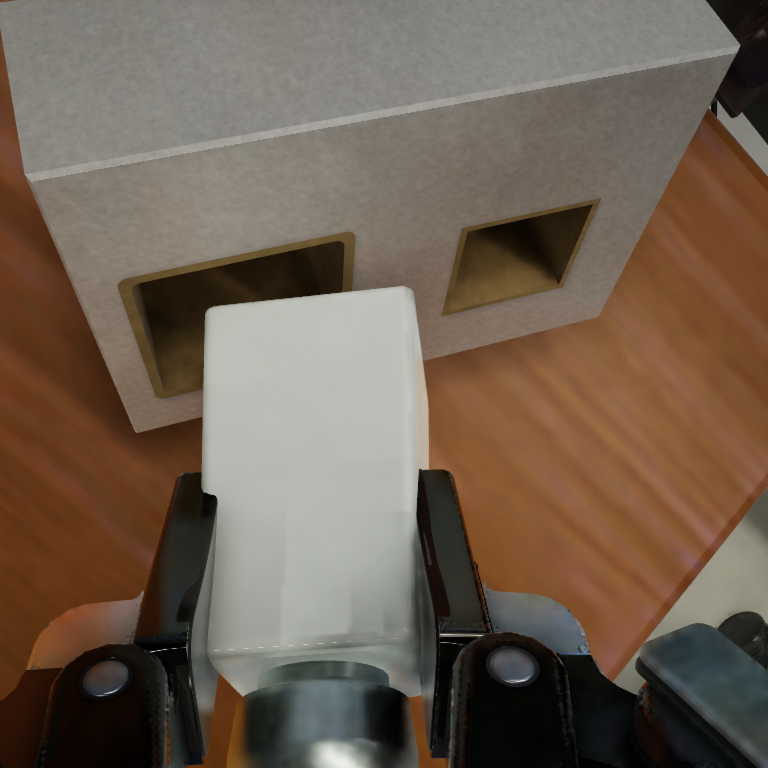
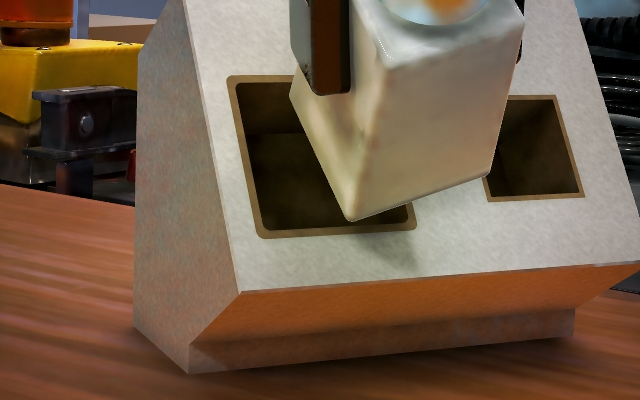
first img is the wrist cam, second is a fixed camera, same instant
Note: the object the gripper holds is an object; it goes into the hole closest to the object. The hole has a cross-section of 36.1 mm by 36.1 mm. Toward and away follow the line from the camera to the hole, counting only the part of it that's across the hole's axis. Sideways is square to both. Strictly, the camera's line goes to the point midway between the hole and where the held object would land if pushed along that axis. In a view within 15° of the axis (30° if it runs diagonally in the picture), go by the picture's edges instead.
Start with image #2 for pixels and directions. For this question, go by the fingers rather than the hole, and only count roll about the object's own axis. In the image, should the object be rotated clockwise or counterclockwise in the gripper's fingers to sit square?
clockwise
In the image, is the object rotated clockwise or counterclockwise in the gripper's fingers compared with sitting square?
counterclockwise
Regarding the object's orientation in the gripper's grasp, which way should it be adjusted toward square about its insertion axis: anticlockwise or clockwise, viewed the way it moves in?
Clockwise
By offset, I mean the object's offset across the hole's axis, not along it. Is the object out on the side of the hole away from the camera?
Yes
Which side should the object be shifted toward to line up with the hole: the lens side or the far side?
the lens side
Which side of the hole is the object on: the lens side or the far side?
the far side
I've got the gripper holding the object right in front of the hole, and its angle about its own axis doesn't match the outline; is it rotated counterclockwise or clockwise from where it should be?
It's rotated 10° counterclockwise from where it should be.
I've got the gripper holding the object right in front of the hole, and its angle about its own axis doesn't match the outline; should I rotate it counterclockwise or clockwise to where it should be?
Rotate it 10° clockwise.
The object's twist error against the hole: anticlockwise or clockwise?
The twist error is anticlockwise.
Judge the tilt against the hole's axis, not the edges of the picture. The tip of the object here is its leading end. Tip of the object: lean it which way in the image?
Left
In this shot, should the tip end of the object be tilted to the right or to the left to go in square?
It should be tilted to the left.
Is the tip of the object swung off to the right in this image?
Yes.
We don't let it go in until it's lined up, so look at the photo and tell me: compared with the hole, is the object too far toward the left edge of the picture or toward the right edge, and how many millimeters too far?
Toward the right edge, 8.0 mm
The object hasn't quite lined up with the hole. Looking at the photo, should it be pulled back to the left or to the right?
It should be pulled back to the left.
